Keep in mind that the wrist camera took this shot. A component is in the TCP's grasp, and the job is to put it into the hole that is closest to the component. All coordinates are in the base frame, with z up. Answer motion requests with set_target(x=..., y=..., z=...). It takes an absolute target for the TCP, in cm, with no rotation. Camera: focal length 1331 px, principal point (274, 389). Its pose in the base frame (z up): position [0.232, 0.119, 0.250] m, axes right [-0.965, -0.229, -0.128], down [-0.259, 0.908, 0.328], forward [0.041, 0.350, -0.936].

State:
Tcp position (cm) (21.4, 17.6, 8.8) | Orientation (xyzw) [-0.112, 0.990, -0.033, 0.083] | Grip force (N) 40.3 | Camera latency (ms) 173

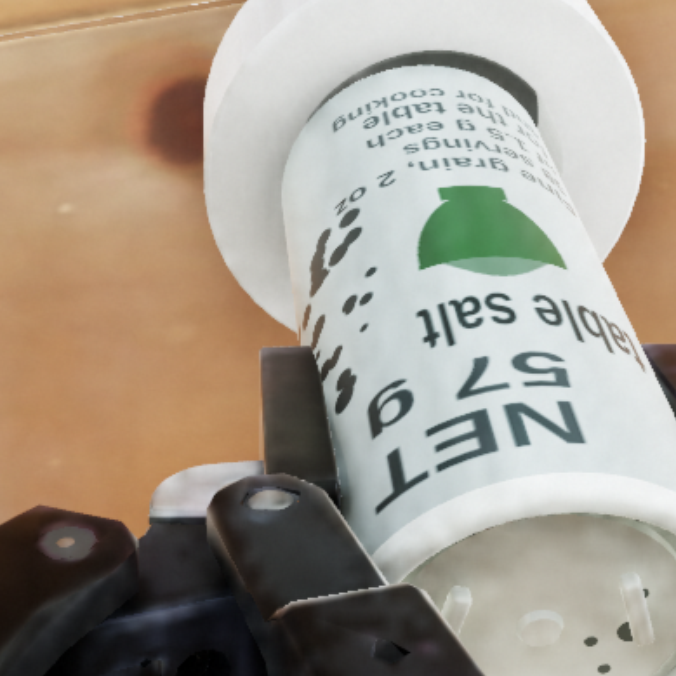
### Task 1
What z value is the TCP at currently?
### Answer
8.8
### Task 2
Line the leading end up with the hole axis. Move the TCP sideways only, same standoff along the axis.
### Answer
set_target(x=21.2, y=17.5, z=8.8)
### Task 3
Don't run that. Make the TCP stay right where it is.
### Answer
set_target(x=21.4, y=17.6, z=8.8)
